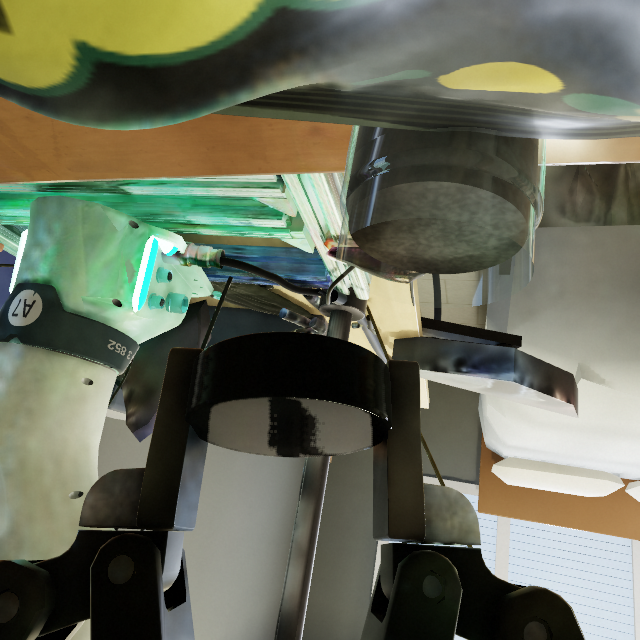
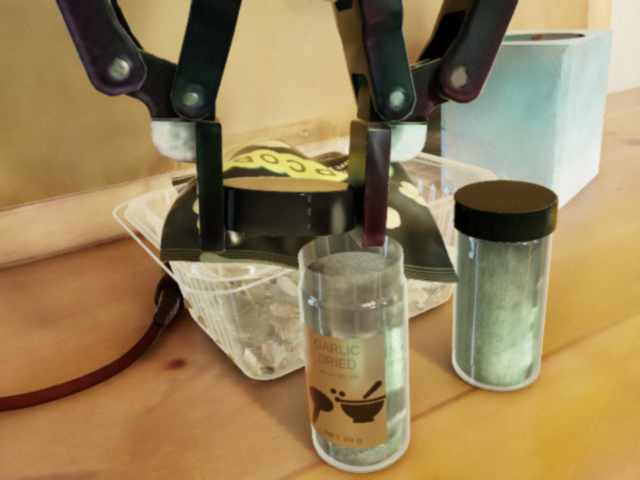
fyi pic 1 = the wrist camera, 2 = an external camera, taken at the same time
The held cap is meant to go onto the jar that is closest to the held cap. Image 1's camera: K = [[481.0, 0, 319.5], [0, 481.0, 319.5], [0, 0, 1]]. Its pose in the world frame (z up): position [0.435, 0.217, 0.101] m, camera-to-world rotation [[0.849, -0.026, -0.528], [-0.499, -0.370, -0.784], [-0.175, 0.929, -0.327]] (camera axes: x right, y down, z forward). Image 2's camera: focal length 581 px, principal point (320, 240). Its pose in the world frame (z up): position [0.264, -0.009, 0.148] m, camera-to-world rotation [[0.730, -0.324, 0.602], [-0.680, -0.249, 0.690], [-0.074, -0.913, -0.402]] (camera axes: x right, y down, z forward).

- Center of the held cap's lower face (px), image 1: (292, 377)
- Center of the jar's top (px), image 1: (433, 235)
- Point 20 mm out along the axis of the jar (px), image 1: (424, 323)
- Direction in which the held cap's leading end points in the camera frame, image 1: [0.02, -0.87, 0.50]
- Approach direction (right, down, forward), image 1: [0.17, -0.93, 0.33]
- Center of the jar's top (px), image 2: (351, 272)
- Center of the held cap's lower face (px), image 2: (286, 223)
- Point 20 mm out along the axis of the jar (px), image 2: (348, 223)
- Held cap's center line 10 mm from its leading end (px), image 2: (286, 192)
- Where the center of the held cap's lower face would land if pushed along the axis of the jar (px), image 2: (294, 307)
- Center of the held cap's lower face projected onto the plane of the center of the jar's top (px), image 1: (316, 257)
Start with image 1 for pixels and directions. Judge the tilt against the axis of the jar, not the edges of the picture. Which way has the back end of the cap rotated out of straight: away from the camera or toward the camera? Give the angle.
Toward the camera, 10°
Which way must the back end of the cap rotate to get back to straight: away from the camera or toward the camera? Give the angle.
Away from the camera, 10°
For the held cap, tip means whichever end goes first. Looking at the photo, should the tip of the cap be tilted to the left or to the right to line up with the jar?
To the right.
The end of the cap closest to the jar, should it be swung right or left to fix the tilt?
It should be swung right.
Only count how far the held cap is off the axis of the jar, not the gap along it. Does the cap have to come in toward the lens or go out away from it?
in
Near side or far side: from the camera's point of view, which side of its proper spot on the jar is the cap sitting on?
Far side
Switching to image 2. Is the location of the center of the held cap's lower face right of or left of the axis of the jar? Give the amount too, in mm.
21.4 mm left
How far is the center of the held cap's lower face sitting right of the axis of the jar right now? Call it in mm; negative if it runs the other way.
-21.4
